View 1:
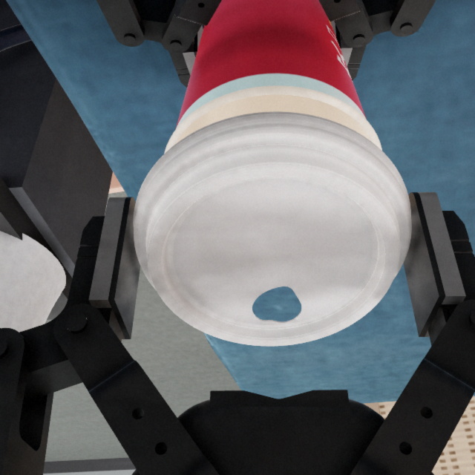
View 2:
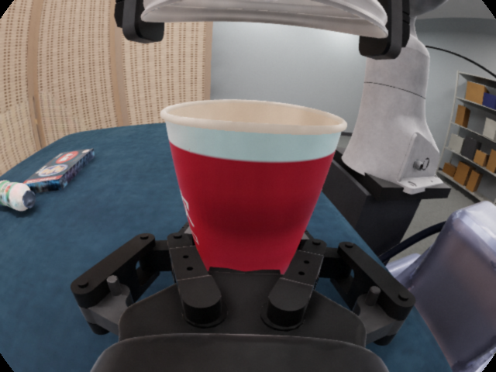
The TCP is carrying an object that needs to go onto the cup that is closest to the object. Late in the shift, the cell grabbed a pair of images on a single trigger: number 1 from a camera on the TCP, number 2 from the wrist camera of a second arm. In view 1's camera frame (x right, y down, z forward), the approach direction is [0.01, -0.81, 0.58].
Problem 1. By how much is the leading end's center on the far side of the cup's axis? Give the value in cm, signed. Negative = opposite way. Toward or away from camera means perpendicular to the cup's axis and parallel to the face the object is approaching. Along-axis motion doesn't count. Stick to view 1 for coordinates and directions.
-1.44
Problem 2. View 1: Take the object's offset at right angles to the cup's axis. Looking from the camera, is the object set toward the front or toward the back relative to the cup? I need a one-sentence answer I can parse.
It is set toward the front.
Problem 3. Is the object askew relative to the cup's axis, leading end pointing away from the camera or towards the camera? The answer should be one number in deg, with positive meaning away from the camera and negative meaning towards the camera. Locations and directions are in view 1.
13
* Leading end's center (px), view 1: (270, 235)
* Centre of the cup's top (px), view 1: (272, 177)
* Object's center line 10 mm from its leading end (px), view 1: (271, 257)
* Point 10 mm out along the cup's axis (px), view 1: (272, 198)
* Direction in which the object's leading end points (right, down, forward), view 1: [0.01, -0.65, 0.76]
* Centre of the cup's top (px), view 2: (254, 106)
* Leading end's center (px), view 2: (265, 16)
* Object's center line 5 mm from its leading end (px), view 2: (265, 3)
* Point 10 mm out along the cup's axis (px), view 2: (255, 84)
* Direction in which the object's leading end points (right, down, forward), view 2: [-0.04, 0.75, 0.66]
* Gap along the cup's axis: 3.65 cm
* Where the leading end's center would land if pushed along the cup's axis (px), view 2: (259, 111)
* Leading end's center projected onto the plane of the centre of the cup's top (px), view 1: (267, 149)
